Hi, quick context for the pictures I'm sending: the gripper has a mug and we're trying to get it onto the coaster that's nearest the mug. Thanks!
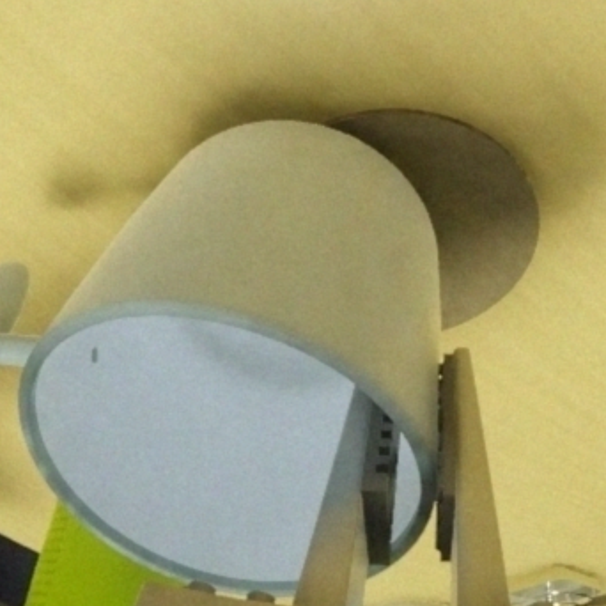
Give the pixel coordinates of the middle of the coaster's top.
(392, 244)
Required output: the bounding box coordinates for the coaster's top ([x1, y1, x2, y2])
[243, 114, 539, 339]
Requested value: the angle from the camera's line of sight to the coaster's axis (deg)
41°
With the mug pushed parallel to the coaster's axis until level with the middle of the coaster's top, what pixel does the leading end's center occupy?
(296, 222)
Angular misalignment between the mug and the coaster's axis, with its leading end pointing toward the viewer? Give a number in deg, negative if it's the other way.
-16
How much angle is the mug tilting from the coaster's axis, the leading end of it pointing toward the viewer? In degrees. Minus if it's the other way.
-16
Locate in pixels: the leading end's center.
(290, 261)
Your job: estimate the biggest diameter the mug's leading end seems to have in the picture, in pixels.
288 px
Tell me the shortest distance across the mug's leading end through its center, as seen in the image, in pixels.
251 px
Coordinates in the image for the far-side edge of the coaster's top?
(379, 339)
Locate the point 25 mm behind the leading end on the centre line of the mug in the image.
(275, 302)
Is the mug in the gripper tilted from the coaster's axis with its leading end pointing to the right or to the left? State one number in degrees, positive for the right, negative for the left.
3
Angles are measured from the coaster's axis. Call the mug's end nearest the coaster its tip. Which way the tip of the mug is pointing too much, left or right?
It points too much to the right.
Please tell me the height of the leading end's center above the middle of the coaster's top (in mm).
19 mm
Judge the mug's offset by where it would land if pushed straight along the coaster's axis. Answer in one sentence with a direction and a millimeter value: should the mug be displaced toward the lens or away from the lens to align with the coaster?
It should be displaced 7 mm away from the lens.
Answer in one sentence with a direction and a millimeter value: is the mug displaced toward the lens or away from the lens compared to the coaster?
It is displaced 7 mm toward the lens.
